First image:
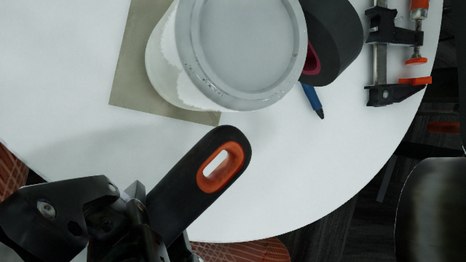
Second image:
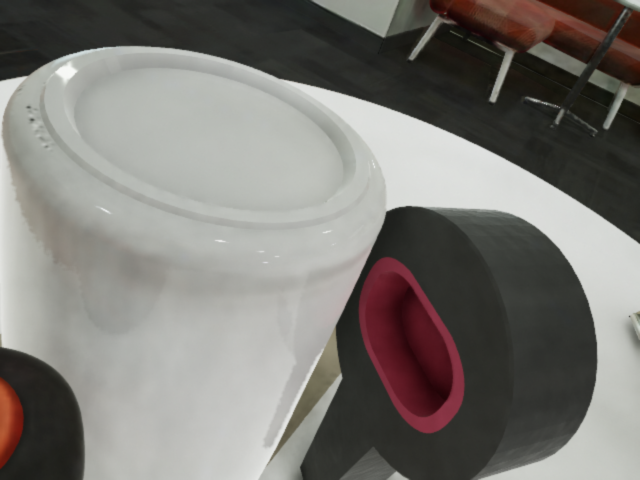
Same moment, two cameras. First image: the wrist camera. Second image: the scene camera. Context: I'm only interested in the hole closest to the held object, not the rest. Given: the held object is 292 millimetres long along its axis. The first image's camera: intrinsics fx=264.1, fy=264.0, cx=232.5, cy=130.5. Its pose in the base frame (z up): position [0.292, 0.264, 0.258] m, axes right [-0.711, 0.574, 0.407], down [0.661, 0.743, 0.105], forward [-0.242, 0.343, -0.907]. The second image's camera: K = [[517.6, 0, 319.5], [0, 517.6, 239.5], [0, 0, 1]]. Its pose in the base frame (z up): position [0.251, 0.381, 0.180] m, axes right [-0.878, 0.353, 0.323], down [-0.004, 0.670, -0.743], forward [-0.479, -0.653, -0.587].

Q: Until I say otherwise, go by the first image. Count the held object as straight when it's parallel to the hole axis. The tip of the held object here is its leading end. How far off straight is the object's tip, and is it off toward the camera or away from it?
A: 4°, toward the camera
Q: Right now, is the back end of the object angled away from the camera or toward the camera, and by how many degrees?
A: Away from the camera, 4 degrees
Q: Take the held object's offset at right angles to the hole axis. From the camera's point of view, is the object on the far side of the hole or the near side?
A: The near side
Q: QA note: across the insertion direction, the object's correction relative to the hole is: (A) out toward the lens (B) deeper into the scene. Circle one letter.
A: B
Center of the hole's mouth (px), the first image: (298, 49)
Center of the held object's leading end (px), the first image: (243, 134)
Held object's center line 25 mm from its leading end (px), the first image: (217, 158)
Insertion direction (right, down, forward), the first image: [0.71, -0.66, 0.24]
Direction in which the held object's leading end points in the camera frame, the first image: [0.73, -0.66, 0.17]
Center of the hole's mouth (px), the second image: (403, 341)
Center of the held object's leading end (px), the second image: (84, 441)
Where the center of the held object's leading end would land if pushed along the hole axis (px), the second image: (448, 380)
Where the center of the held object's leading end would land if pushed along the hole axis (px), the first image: (314, 67)
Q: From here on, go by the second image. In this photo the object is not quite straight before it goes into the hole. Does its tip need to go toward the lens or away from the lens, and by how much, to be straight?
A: Away from the lens, 3°
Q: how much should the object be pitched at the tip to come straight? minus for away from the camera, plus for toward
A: -3°
